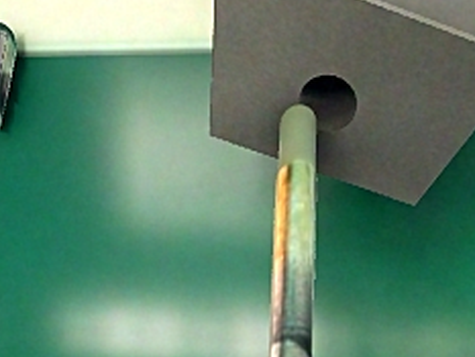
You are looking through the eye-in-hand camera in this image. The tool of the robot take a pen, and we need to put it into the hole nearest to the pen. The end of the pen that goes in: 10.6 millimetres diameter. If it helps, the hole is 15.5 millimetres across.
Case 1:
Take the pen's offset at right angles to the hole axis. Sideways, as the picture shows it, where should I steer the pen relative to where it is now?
Further right
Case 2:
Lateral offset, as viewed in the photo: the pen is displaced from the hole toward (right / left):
Left
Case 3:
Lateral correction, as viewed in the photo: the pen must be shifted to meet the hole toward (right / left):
Right
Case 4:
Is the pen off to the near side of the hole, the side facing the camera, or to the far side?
far
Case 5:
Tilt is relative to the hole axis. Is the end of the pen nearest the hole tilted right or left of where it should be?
left
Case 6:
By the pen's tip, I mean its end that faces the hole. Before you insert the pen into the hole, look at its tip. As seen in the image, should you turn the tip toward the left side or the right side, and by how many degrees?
The right side, 13 degrees
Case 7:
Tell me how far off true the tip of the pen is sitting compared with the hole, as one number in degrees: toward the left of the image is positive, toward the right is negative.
13°
